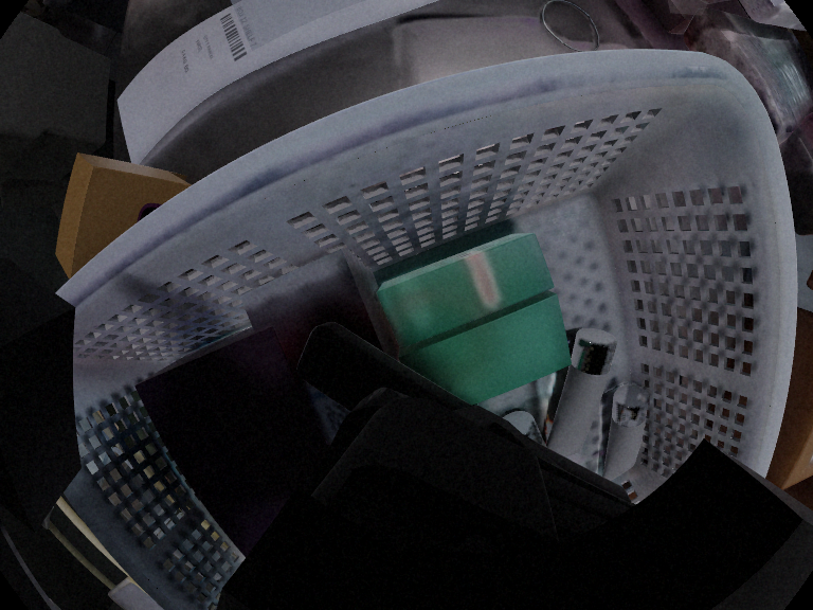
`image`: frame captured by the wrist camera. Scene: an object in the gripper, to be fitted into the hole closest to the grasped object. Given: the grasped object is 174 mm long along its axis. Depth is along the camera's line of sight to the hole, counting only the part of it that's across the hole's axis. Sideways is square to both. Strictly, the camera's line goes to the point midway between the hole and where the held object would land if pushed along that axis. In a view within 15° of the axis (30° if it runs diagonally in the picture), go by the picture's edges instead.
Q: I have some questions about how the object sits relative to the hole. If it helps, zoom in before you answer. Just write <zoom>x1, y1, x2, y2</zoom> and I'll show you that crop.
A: <zoom>50, 130, 410, 490</zoom>
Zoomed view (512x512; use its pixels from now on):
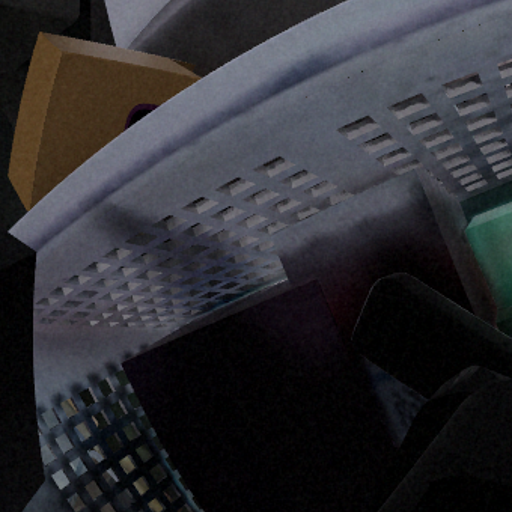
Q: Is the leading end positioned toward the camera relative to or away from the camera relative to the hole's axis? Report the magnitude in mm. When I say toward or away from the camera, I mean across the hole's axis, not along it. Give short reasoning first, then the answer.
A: Leading end at (370, 306), hole at (142, 140)
Gap along the axis ≈ 118.8 mm
Pushed straight in, it lands at (140, 132)
Its miss has a component of 6.1 px toward the camera
Scale that way ≈ 1.92 px/mm
Offset = 6.1 / 1.92 = 3.2 mm
=> Toward, 3.2 mm
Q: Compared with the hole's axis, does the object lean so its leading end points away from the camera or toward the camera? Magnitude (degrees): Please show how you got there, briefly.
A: If it were straight, the object would be seen about 71° from end-on
It's seen about 71° from end-on
Its tail end leans 71 - 71 = 0°
=> 0°
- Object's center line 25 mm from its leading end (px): (449, 357)
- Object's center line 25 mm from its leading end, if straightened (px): (449, 357)
